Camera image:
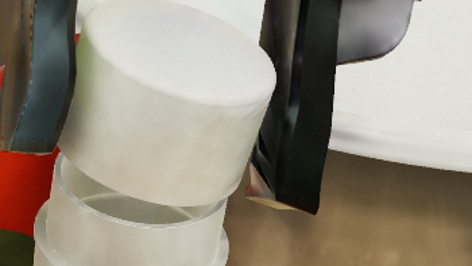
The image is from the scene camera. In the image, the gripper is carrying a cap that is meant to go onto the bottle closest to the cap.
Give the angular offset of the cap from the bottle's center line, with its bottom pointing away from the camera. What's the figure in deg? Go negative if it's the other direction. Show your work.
If it were straight, the cap would be seen about 59° from end-on
It's seen about 60° from end-on
Its back end leans 60 - 59 = 1° farther from the camera, so its bottom points closer to the camera
Answer: -1

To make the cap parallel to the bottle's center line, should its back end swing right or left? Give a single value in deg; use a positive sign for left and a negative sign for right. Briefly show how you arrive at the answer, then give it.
Bottom at [147, 146]
20 mm back along its center line: [183, 43]
If it were straight, that would be at [163, 39]
The difference has a component of 20.1 px right
At about 6.36 px/mm, that's 20.1 / 6.36 = 3.2 mm
Its back end leans asin(3.2 / 20) = 9° that way, so its bottom points left
Answer: 9

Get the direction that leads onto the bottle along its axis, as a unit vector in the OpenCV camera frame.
[-0.18, 0.84, 0.51]

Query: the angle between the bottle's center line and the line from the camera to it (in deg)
58

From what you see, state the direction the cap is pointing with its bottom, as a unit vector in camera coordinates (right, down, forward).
[-0.33, 0.81, 0.48]

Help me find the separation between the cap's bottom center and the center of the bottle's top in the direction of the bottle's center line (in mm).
5.3

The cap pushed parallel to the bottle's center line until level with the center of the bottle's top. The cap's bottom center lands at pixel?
[143, 173]
